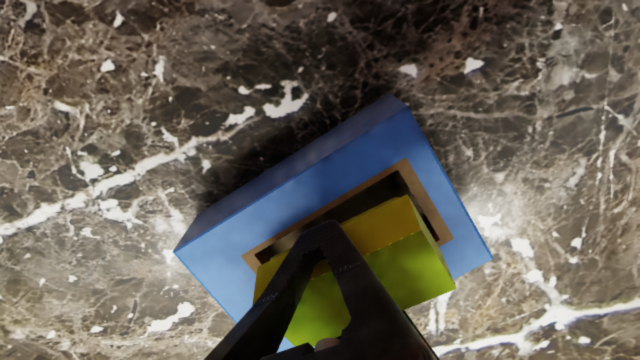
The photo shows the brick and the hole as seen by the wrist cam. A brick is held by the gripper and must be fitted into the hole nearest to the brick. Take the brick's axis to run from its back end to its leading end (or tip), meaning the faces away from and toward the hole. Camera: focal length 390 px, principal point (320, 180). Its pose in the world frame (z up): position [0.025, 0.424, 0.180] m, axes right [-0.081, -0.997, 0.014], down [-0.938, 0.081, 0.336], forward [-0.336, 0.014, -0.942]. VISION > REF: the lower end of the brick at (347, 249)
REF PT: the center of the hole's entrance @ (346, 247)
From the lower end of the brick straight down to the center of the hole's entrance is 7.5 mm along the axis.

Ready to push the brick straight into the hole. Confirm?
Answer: Not yet. Tilt the brick's back end 14 degrees toward the viewer, pivoting on its leading end. Move the brick 3.2 mm away from the viewer. Then slide it straight in.

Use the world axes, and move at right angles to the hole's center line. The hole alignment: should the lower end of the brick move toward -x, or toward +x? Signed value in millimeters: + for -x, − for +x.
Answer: +3.2

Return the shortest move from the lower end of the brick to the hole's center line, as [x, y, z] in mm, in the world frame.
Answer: [-3.2, -0.2, 0.0]

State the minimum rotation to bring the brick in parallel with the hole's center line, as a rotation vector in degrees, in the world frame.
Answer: [0, 14, 0]

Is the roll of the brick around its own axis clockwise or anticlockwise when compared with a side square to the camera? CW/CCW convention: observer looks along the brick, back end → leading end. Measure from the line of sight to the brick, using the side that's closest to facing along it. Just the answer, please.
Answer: Anticlockwise
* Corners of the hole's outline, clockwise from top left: (253, 254), (397, 169), (440, 239), (302, 315)
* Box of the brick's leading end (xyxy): [266, 193, 429, 296]
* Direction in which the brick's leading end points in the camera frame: [-0.04, -0.55, 0.84]
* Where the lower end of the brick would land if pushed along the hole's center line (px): (345, 240)
